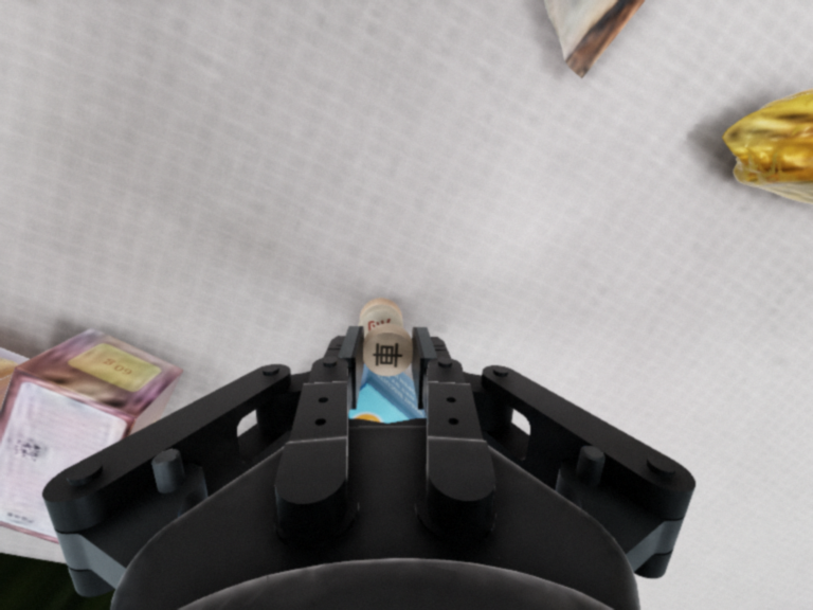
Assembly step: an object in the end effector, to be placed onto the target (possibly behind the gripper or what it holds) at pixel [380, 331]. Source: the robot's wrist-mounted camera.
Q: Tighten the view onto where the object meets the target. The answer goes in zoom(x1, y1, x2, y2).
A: zoom(350, 280, 460, 390)
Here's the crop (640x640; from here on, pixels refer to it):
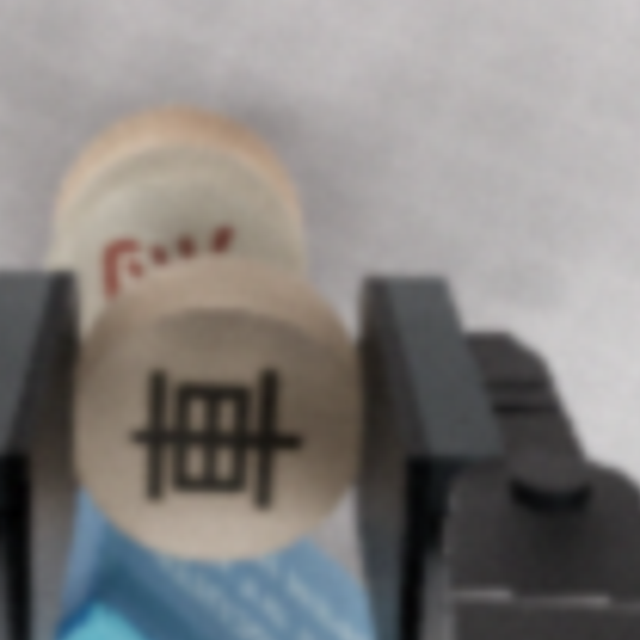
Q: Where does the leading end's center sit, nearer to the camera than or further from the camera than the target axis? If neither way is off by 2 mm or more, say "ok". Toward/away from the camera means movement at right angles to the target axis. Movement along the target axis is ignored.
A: ok
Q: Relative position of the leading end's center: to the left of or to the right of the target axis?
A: right
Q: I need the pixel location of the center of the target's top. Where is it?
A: (176, 299)
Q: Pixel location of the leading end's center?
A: (218, 378)
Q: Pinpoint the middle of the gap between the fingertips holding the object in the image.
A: (219, 416)
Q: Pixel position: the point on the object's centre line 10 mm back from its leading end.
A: (217, 436)
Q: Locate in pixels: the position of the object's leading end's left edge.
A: (76, 378)
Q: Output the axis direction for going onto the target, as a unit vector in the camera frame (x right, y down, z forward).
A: [-0.06, -0.33, 0.94]
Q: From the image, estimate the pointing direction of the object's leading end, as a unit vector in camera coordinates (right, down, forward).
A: [-0.04, -0.35, 0.93]
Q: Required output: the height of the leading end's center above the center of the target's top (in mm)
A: 16.6
